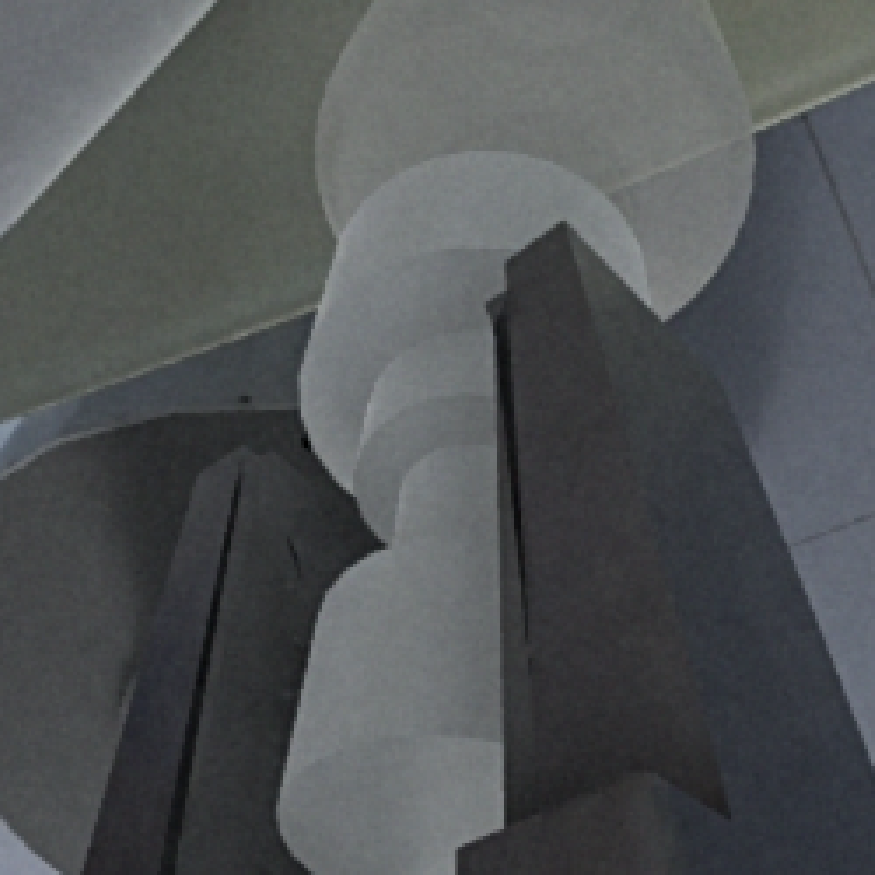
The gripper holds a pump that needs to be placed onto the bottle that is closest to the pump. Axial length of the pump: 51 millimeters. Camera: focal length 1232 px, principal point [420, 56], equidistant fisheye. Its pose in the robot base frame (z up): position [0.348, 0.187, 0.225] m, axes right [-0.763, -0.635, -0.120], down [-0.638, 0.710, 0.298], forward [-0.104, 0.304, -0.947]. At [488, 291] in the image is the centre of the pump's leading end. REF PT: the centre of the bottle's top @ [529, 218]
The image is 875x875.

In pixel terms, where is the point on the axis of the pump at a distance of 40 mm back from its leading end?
[471, 691]
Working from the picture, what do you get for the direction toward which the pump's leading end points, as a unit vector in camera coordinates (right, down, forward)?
[0.07, -0.37, 0.93]
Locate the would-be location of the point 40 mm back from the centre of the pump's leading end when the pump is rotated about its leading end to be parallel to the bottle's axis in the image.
[431, 653]
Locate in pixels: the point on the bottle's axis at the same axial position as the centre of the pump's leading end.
[520, 315]
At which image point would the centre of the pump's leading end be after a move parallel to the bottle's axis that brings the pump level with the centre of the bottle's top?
[502, 197]
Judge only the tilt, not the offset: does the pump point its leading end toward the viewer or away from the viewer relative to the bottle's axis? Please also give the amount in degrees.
Toward, 4°
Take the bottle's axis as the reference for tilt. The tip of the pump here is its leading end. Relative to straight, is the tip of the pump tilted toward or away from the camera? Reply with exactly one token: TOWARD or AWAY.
TOWARD
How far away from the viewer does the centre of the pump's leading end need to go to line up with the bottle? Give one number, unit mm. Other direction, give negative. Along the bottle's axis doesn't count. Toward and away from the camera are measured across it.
1.9
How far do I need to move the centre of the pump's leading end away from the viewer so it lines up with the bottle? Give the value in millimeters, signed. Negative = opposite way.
1.9
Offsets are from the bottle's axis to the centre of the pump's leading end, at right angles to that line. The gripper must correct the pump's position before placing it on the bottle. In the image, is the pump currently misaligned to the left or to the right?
To the left
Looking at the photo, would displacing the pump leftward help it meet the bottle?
No
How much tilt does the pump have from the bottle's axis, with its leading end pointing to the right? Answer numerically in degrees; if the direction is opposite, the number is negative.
-3
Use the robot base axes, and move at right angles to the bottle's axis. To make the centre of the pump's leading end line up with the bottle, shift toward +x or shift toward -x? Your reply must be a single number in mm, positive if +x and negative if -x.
-3.3
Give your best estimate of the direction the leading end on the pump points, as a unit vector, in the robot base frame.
[0.09, -0.02, -1.00]
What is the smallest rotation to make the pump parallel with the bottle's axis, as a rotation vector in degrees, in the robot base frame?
[1, 5, 0]
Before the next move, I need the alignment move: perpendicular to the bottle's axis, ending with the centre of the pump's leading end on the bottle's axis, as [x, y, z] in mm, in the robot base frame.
[-3.3, -0.1, 0.0]
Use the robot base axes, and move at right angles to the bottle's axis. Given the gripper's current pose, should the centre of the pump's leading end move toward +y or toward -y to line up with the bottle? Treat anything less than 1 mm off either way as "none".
none
